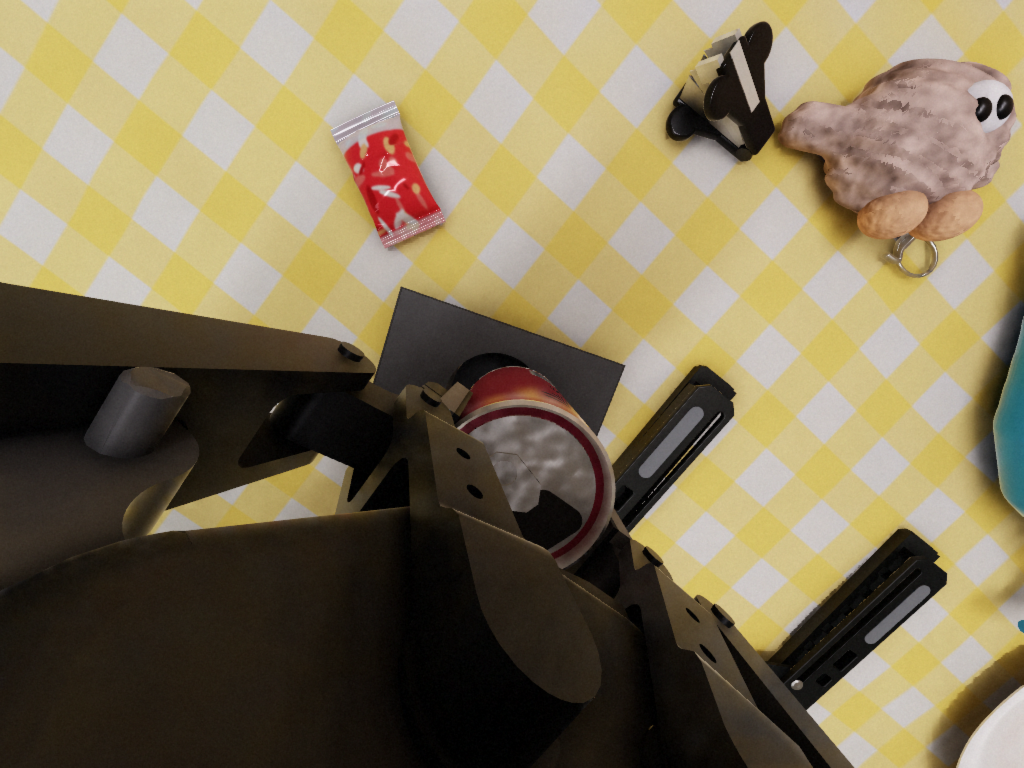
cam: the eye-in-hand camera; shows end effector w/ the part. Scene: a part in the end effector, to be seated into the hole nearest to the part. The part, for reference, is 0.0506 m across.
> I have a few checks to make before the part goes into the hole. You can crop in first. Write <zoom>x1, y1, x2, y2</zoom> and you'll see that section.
<zoom>390, 260, 650, 520</zoom>
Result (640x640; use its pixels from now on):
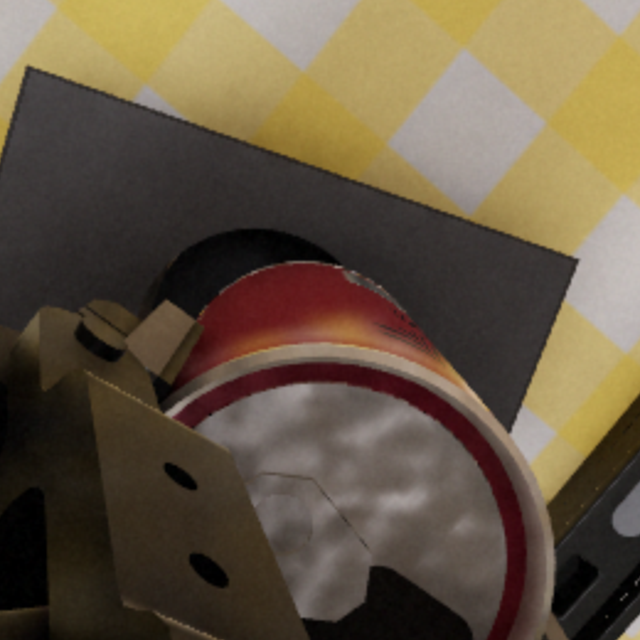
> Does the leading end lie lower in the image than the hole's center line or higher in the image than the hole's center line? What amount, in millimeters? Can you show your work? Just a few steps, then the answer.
Leading end at x=303, y=384, hole at x=255, y=350
Gap along the axis ≈ 7.8 mm
Pushed straight in, it lands at x=302, y=374
Its miss has a component of 24.6 px toward the bottom of the picture
Scale that way ≈ 4.61 px/mm
Offset = 24.6 / 4.61 = 5.3 mm
So: lower, 5.3 mm
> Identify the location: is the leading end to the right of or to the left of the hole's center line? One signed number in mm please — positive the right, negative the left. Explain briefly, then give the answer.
Leading end at x=303, y=384, hole at x=255, y=350
Gap along the axis ≈ 7.8 mm
Pushed straight in, it lands at x=302, y=374
Its miss has a component of 47.1 px to the right
Scale that way ≈ 4.73 px/mm
Offset = 47.1 / 4.73 = 10.0 mm
So: 10.0
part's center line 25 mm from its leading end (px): x=306, y=418
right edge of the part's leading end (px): x=426, y=383
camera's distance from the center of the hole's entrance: 18.4 cm
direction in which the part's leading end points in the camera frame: [-0.02, -0.15, 0.99]
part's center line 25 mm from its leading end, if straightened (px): x=305, y=420
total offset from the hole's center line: 11.3 mm
